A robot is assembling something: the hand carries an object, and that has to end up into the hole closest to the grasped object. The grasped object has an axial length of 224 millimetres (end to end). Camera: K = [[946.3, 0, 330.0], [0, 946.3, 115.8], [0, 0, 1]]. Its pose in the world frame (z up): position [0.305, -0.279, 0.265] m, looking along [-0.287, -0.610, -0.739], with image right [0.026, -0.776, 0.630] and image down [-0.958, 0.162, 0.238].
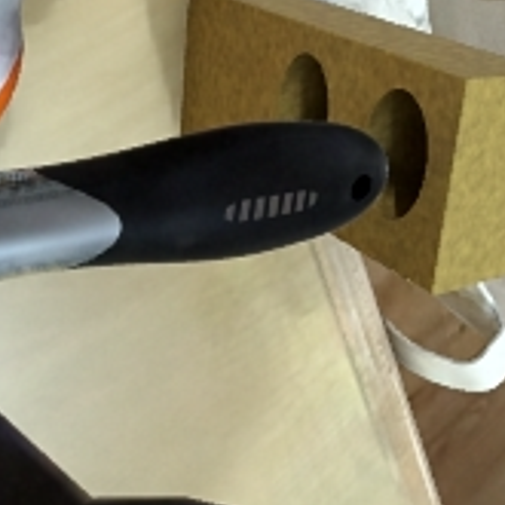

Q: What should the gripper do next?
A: Move the object 3 mm toward the top of the picture and 2 mm further from the camera. Then slide it straight in.
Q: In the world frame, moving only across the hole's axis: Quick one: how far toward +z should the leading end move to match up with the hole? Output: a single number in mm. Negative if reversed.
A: -3
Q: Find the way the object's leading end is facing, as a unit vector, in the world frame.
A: [-0.09, -1.00, -0.03]
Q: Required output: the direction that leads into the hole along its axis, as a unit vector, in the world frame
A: [-0.09, -1.00, 0.00]
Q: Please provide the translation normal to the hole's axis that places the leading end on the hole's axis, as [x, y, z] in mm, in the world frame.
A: [2.3, -0.2, -3.2]
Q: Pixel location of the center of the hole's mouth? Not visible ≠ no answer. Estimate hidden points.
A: (394, 155)
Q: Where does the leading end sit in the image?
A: (383, 170)
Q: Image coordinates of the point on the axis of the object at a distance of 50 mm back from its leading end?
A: (213, 197)
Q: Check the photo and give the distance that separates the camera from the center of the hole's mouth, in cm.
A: 23.8 cm
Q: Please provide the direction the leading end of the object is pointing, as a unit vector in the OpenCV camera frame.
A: [0.75, -0.08, 0.65]
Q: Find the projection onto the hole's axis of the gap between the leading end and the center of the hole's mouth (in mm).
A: 6 mm
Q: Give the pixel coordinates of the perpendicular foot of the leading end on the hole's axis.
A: (376, 157)
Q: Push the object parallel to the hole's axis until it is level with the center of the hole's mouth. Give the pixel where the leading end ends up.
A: (401, 167)
